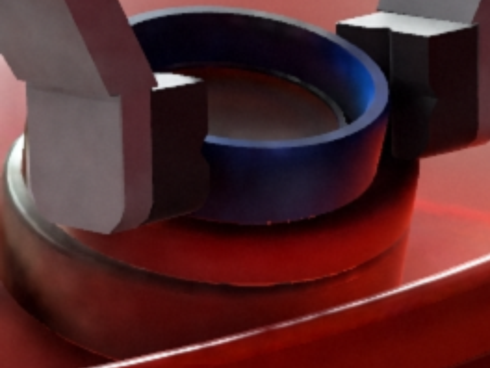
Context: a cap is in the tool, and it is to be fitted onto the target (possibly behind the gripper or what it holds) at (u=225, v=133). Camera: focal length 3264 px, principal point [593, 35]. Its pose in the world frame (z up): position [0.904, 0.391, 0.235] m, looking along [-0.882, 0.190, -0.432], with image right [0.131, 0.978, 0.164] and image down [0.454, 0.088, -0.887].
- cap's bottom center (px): [227, 153]
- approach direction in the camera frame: [-0.16, 0.89, 0.43]
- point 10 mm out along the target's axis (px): [234, 68]
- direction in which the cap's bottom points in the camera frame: [-0.16, 0.89, 0.43]
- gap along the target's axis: 1.5 mm
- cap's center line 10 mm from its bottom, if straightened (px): [236, 87]
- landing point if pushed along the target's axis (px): [226, 163]

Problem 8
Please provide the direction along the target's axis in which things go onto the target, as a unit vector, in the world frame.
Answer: [0.00, 0.00, -1.00]

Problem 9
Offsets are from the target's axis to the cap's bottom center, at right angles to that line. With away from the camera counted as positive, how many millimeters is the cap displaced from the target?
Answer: -8.6 mm

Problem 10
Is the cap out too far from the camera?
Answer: No

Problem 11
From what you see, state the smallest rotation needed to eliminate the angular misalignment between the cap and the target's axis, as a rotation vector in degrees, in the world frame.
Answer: [0, 0, 0]

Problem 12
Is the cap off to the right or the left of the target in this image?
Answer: The right

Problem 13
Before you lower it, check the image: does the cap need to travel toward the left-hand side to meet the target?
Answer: Yes

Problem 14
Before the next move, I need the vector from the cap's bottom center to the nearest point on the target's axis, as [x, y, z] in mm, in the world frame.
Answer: [-8.6, 0.2, 0.0]

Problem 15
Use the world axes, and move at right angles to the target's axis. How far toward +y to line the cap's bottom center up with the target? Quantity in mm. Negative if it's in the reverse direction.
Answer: 0.2
